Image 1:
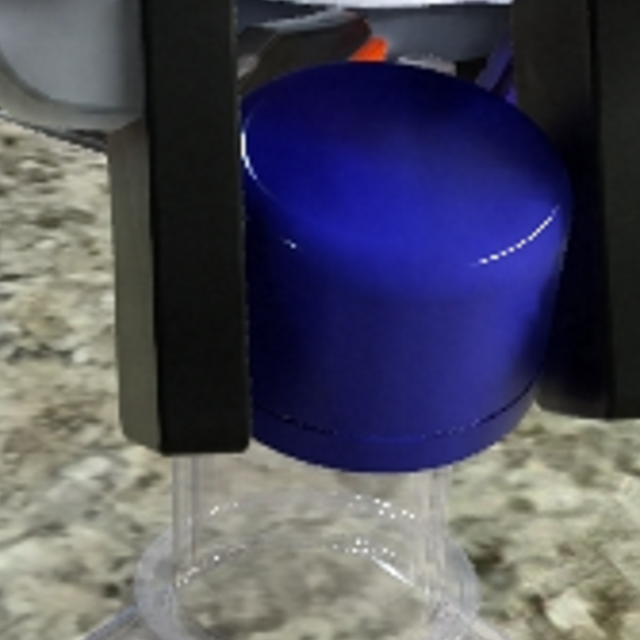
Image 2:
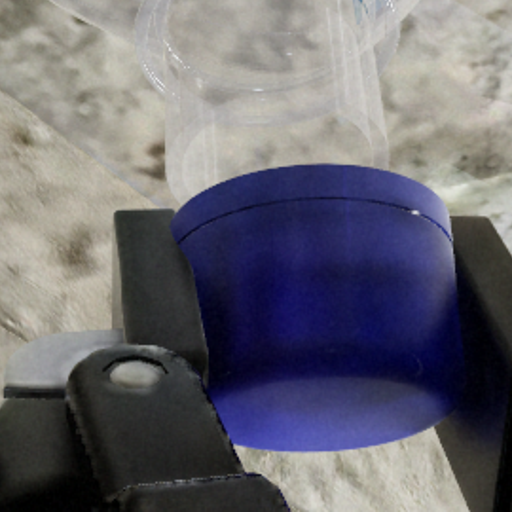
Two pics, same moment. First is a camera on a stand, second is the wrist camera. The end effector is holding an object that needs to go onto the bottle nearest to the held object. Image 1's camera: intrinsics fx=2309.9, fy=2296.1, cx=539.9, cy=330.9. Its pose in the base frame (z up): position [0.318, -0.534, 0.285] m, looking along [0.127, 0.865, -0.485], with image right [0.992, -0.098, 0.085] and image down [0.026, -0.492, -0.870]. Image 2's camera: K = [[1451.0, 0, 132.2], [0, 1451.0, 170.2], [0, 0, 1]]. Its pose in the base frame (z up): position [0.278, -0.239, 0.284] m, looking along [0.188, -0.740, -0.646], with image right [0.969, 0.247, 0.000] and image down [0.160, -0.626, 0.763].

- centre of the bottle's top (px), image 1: [315, 396]
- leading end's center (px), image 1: [363, 351]
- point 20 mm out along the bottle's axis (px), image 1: [324, 196]
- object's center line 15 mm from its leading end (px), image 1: [384, 218]
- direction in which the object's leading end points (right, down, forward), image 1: [-0.16, 0.75, 0.64]
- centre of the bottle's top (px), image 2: [277, 167]
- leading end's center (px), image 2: [307, 228]
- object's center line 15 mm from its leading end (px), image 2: [316, 354]
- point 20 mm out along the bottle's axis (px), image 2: [289, 314]
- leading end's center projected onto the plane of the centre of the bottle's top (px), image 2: [303, 186]
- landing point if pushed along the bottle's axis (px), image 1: [360, 410]
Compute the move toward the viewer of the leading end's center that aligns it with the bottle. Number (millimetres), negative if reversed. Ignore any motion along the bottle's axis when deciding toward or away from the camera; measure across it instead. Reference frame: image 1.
-2.1
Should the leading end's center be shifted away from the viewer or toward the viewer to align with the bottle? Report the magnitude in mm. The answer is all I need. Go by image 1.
2.1 mm away
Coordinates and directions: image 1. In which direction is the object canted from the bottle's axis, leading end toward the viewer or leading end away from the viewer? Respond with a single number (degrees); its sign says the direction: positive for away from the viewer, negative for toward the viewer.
12
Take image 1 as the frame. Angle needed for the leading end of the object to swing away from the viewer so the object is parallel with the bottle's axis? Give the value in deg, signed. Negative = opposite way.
-12
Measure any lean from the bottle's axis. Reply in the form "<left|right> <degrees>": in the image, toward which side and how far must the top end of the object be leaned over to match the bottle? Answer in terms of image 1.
left 4
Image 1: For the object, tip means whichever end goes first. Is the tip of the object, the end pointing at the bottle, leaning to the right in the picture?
No
